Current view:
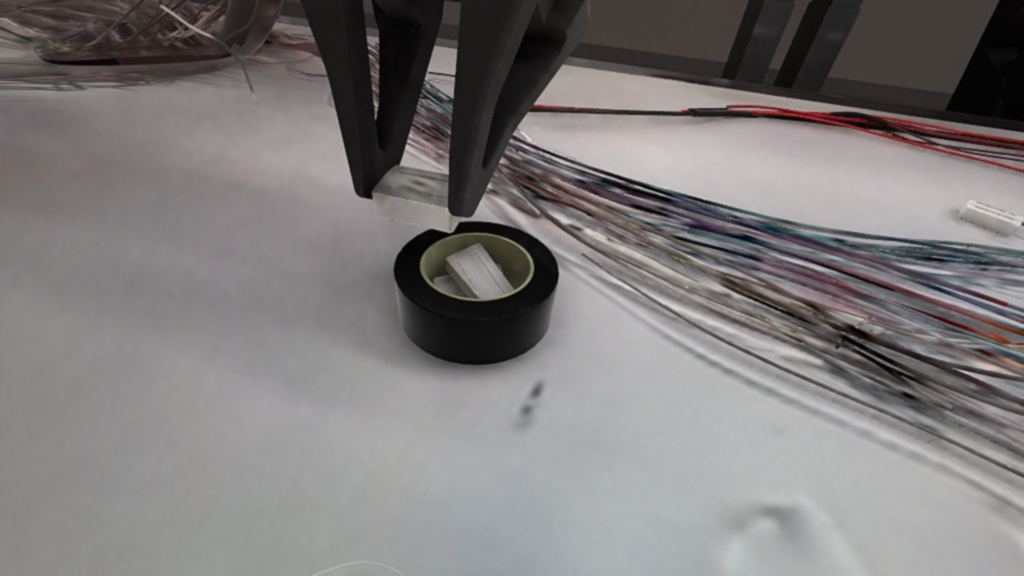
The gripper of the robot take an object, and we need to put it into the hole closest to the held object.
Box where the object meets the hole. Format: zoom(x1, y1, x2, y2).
zoom(280, 40, 600, 360)
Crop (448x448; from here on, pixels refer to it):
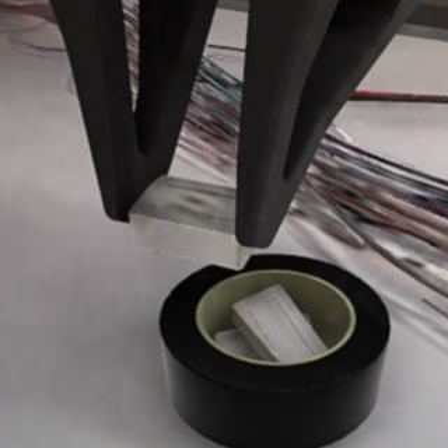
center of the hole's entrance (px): (276, 312)
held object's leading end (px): (199, 236)
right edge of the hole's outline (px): (350, 311)
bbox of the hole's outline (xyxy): [201, 271, 351, 361]
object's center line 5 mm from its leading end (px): (197, 216)
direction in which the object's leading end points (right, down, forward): [-0.06, 0.76, 0.64]
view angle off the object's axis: 61°
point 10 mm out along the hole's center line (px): (277, 278)
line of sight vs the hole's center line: 53°
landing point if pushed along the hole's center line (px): (204, 305)
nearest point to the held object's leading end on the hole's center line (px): (278, 243)
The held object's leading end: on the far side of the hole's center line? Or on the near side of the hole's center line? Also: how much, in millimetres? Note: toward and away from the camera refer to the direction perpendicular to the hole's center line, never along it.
3.2 mm to the far side
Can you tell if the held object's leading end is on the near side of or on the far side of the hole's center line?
far side
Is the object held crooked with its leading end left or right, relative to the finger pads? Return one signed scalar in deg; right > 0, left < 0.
0
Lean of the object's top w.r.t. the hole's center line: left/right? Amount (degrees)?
1° left
